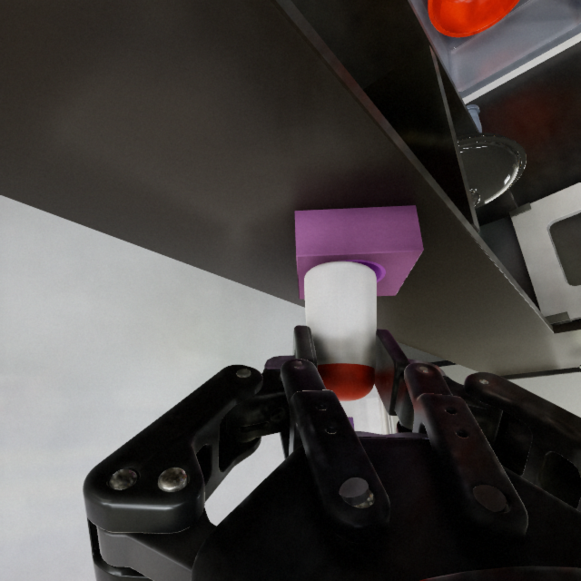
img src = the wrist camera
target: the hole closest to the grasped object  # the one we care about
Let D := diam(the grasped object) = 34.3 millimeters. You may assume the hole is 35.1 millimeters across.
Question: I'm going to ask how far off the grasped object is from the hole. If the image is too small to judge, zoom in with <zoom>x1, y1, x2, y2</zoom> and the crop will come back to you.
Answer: <zoom>200, 170, 480, 450</zoom>
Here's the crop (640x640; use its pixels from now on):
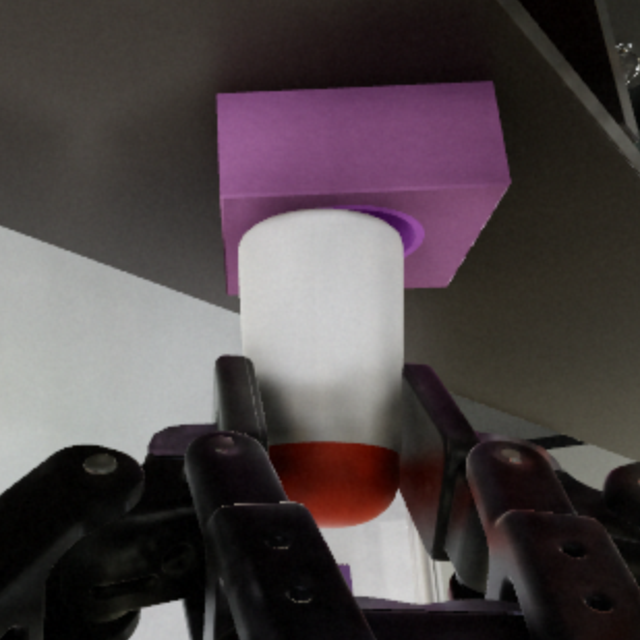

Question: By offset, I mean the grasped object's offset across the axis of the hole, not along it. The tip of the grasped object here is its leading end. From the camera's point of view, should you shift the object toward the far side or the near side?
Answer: The far side

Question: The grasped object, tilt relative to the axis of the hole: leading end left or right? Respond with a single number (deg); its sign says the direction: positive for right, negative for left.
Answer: +3

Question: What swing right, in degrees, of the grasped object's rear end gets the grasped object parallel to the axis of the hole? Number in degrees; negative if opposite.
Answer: +3
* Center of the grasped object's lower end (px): (319, 240)
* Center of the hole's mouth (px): (335, 244)
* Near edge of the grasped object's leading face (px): (315, 204)
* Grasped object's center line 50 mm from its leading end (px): (324, 480)
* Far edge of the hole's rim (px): (337, 272)
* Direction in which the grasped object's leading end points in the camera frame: [0.03, -0.93, 0.37]
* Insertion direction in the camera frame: [-0.02, -0.93, 0.37]
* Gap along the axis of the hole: 3 mm
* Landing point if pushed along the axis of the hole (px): (318, 225)
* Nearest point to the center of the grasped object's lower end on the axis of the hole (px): (337, 258)
